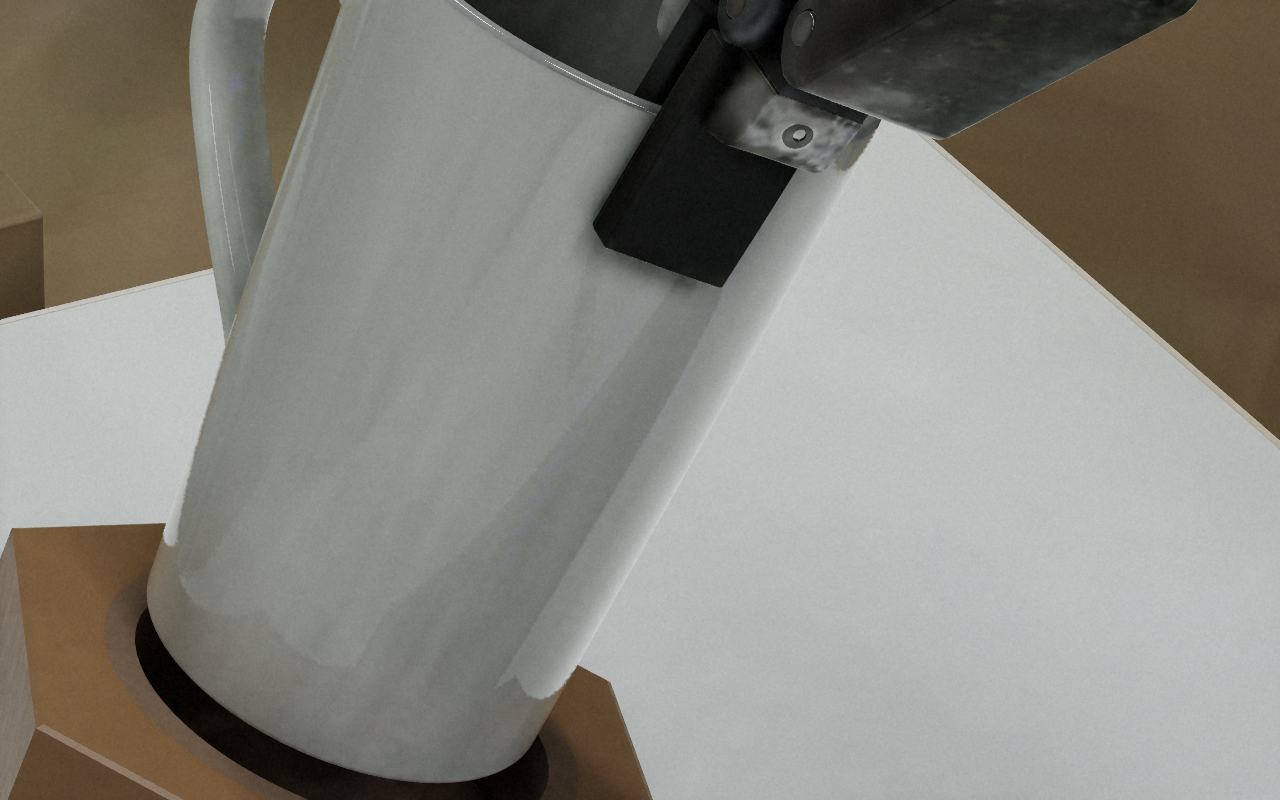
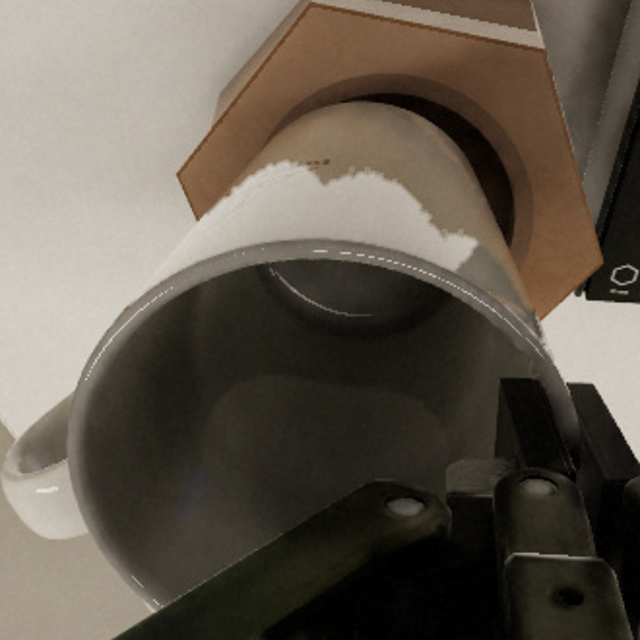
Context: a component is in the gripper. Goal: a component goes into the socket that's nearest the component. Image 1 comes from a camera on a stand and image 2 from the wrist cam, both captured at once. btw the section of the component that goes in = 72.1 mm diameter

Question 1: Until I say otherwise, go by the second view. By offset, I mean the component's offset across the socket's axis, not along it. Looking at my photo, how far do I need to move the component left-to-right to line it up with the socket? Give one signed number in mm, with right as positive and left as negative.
+6.9 mm
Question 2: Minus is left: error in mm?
-6.9 mm
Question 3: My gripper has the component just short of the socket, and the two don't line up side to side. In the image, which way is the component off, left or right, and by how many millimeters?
Left, 6.9 mm
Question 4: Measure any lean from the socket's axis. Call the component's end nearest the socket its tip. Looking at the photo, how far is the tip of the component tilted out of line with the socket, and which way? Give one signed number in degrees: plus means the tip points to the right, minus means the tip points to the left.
-4°
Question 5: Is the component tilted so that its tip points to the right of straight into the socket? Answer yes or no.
no
